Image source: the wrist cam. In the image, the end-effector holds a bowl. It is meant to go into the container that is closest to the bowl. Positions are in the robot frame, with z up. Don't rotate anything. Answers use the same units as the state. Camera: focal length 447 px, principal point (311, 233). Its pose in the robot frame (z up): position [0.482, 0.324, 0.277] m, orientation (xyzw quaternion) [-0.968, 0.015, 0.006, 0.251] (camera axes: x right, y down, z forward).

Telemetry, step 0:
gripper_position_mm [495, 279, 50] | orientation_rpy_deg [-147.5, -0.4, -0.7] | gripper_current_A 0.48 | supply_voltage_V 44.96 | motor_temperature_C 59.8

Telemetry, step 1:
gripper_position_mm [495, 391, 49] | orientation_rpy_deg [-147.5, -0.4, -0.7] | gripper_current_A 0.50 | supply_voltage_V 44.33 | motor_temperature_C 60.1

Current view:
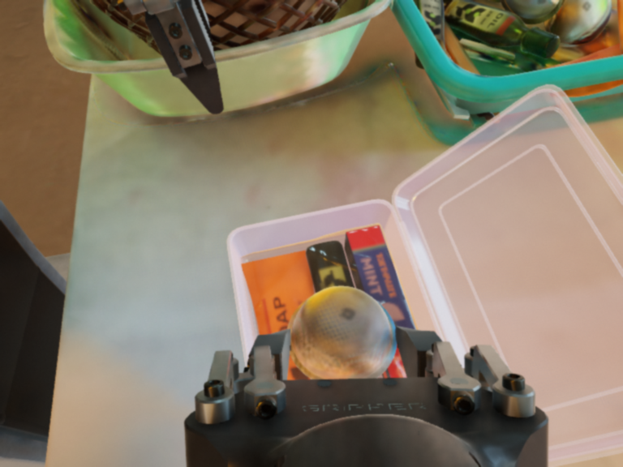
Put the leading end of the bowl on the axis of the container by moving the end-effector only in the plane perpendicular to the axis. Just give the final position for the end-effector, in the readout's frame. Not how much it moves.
[496, 395, 49]
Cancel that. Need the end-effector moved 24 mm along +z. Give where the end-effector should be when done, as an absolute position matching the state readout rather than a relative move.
[495, 391, 73]
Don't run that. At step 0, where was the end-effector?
[495, 279, 50]
